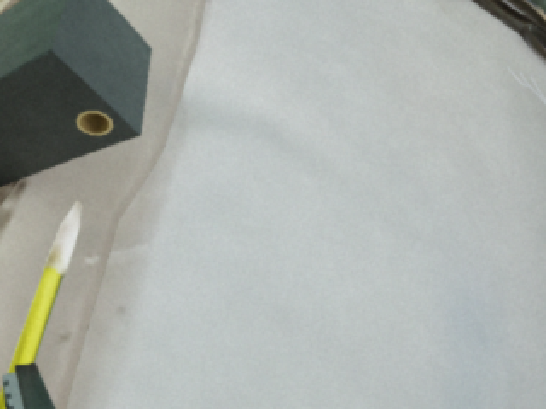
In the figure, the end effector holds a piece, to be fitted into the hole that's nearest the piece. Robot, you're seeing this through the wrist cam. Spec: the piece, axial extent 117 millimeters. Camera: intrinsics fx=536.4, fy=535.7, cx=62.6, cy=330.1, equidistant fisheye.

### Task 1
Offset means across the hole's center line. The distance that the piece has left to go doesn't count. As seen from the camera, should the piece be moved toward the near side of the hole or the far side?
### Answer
near
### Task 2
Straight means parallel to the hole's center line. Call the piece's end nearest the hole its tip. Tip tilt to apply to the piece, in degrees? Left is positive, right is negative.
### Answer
+7°
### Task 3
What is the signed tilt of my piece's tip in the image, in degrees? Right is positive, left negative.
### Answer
7°
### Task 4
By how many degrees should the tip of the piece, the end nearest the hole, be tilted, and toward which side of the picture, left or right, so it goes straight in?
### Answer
7° to the left
